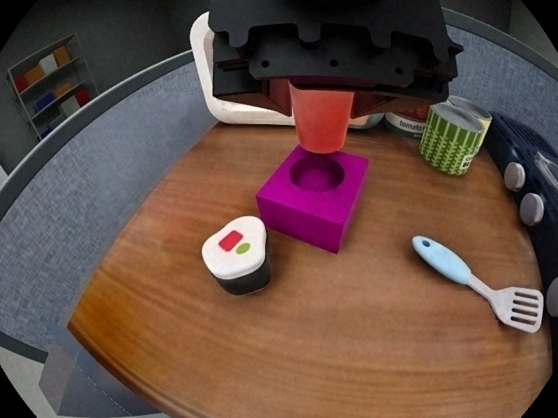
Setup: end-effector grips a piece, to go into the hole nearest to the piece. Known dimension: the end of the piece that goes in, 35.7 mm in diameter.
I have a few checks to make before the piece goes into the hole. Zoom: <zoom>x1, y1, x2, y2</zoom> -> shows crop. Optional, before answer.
<zoom>260, 80, 420, 240</zoom>
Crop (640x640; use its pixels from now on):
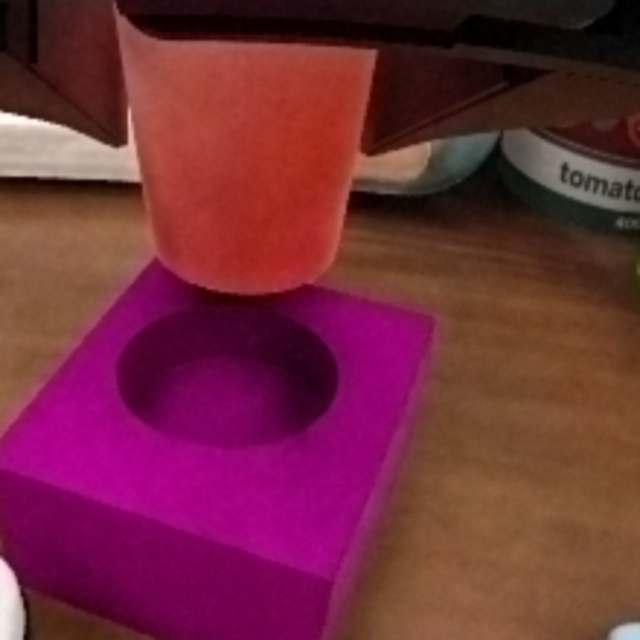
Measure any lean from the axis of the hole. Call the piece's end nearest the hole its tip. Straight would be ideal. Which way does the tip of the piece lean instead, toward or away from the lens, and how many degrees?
Toward the lens, 2°
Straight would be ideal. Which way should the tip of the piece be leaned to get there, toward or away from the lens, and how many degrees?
Away from the lens, 2°
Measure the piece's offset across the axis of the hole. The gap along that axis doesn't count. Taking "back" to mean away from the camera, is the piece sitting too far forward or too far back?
too far back
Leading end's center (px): (244, 252)
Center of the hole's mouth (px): (227, 369)
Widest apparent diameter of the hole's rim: 223 px
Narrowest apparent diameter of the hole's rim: 142 px
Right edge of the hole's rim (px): (339, 373)
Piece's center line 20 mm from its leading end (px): (246, 153)
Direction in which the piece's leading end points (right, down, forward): [0.09, 0.69, 0.72]
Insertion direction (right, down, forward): [0.10, 0.66, 0.75]
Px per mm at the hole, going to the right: 6.0
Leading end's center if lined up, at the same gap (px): (227, 335)
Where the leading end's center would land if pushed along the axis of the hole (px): (244, 283)
